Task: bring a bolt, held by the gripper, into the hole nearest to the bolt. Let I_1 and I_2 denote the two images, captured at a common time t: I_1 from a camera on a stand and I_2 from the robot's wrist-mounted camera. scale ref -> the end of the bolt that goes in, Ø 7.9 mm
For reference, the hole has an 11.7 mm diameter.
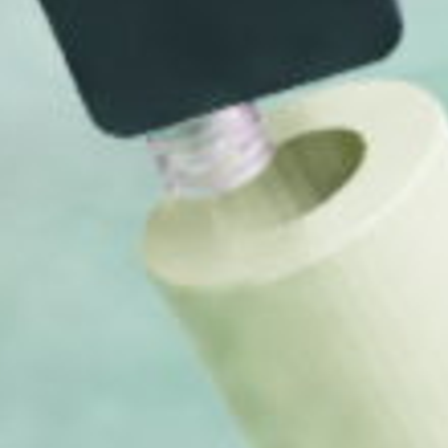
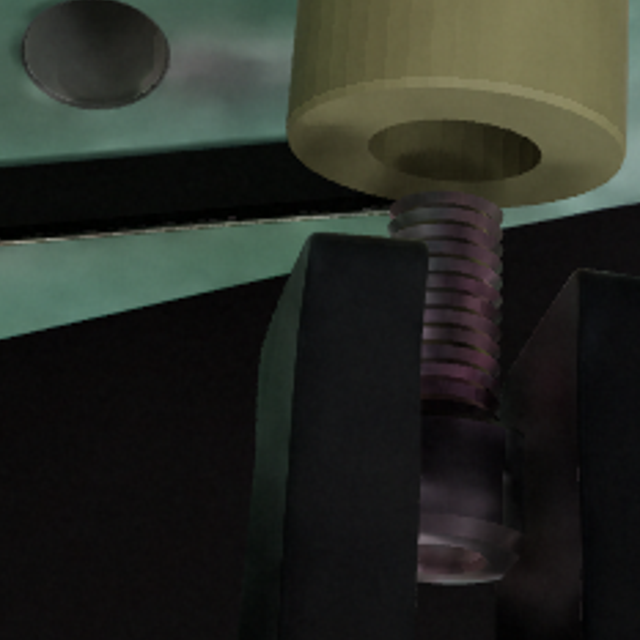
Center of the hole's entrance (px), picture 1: (289, 180)
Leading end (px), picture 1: (220, 165)
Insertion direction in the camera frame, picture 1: [0.39, 0.82, 0.41]
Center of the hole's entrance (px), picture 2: (454, 151)
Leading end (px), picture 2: (446, 215)
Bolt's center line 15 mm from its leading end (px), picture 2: (438, 426)
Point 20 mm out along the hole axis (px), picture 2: (438, 445)
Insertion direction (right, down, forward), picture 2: [0.09, -0.88, 0.46]
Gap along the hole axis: 3.3 mm
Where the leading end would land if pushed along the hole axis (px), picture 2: (448, 169)
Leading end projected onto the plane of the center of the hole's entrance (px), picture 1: (241, 203)

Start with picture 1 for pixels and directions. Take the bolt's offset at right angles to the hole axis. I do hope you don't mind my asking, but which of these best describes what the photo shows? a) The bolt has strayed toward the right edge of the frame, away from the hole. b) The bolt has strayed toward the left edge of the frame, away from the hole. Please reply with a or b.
b

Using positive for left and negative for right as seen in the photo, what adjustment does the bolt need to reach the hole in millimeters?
-3.6 mm

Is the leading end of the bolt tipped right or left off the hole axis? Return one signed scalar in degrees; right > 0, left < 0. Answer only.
-5

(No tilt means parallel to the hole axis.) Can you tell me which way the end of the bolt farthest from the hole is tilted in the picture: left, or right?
Right
